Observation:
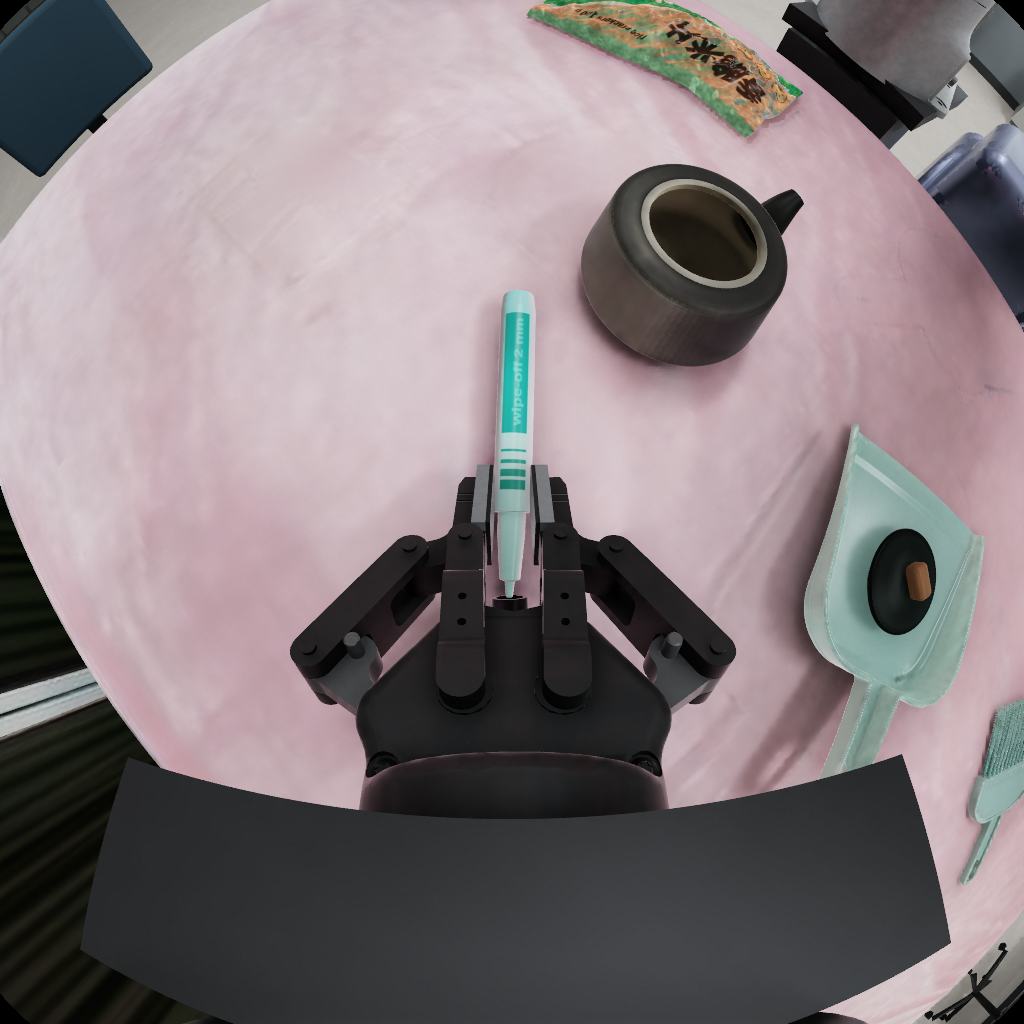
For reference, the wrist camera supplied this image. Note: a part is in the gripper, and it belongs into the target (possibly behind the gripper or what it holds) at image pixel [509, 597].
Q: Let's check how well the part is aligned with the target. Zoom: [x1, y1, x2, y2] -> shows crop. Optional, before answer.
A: [480, 520, 580, 620]
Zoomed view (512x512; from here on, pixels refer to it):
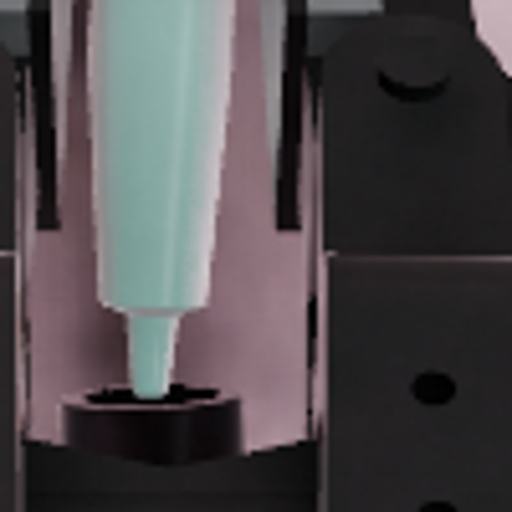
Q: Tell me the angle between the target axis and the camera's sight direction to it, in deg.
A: 82
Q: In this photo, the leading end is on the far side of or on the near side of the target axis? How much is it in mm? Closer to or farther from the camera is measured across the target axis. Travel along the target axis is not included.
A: Hard to tell from this view: somewhere between 9 mm to the near side and 5 mm to the far side. A closer look or another angle would help.
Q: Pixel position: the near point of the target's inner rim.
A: [151, 406]
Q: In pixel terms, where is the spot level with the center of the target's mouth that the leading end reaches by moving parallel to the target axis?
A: [149, 407]
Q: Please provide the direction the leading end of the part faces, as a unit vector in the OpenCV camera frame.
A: [-0.03, 1.00, -0.05]
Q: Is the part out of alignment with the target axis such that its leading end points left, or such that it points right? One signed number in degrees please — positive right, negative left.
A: -4
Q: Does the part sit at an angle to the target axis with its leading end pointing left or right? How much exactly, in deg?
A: 4° left
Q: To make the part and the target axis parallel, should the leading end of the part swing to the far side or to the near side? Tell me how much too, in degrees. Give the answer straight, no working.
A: 1° to the far side
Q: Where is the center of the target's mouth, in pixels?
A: [151, 396]
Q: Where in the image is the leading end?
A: [149, 397]
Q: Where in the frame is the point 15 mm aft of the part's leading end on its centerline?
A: [155, 220]
